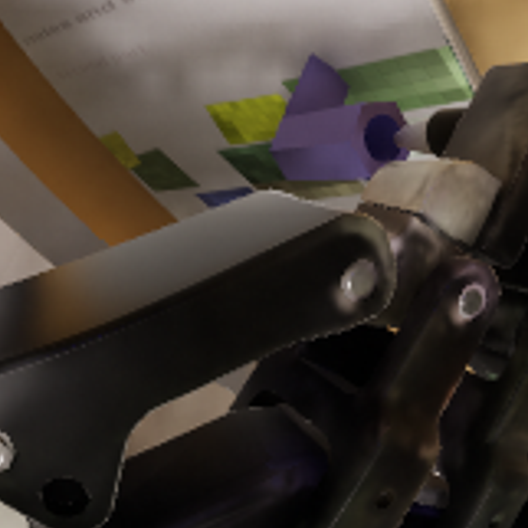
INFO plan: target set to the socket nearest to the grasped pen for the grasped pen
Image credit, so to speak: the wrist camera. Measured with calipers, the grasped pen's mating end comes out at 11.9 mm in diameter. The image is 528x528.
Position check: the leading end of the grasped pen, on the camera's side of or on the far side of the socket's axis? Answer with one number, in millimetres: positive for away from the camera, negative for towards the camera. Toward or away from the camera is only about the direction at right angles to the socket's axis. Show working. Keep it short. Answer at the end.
Leading end at [399, 138], socket at [383, 138]
Gap along the axis ≈ 9.1 mm
Pushed straight in, it lands at [375, 141]
Its miss has a component of 8.4 px towards the camera
Scale that way ≈ 2.96 px/mm
Offset = 8.4 / 2.96 = 2.8 mm
Answer: -2.8
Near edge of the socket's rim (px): [364, 141]
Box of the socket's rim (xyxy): [364, 114, 402, 163]
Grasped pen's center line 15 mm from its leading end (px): [439, 135]
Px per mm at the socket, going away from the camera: 2.9
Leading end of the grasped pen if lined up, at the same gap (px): [407, 135]
